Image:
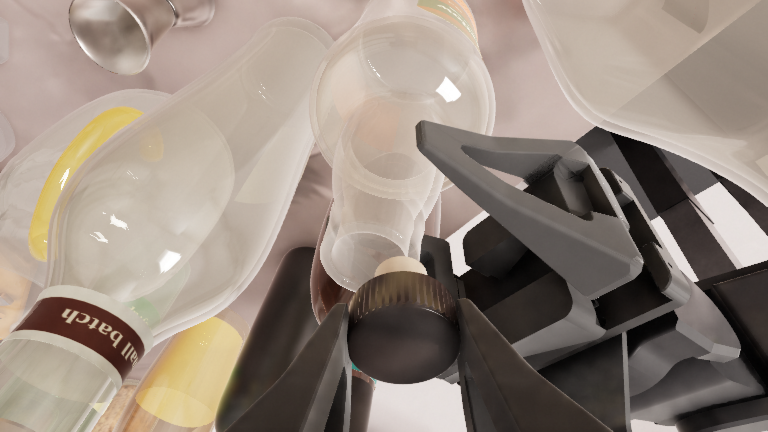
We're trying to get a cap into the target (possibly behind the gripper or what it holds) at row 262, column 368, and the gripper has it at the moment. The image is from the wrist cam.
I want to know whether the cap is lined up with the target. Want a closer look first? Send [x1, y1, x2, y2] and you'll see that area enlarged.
[310, 202, 540, 432]
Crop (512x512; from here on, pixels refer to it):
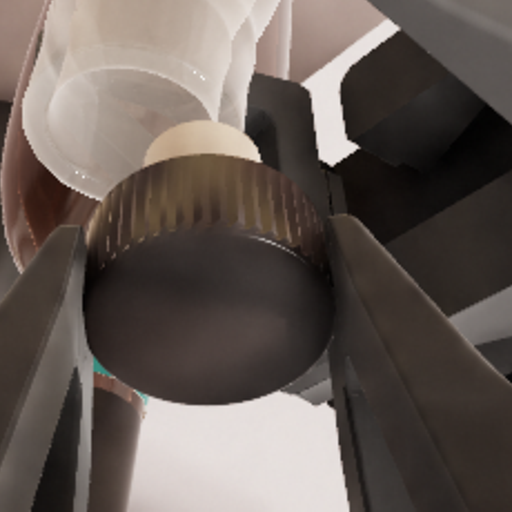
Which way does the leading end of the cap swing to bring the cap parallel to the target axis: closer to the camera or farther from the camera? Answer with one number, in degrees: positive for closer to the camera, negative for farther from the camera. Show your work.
If it were straight, the cap would be seen about 47° from end-on
It's seen about 39° from end-on
Its back end leans 47 - 39 = 8° closer to the camera, so its leading end points farther from the camera
Final answer: 8
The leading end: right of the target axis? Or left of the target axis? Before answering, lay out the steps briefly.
Leading end at (202, 163), target at (130, 135)
Gap along the axis ≈ 2.7 mm
Pushed straight in, it lands at (203, 148)
Its miss has a component of 75.2 px right
Scale that way ≈ 7.48 px/mm
Offset = 75.2 / 7.48 = 10.1 mm
Final answer: Right
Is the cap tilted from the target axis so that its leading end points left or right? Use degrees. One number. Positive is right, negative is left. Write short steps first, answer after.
Leading end at (202, 163)
20 mm back along its center line: (206, 275)
If it were straight, that would be at (185, 289)
The difference has a component of 17.7 px right
At about 8.74 px/mm, that's 17.7 / 8.74 = 2.0 mm
Its back end leans asin(2.0 / 20) = 6° that way, so its leading end points left
Final answer: -6
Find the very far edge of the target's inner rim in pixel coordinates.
(122, 191)
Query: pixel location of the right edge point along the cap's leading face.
(259, 169)
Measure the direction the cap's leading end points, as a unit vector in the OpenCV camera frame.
[0.01, -0.52, 0.85]
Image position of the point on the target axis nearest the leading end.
(126, 149)
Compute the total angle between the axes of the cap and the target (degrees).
10°
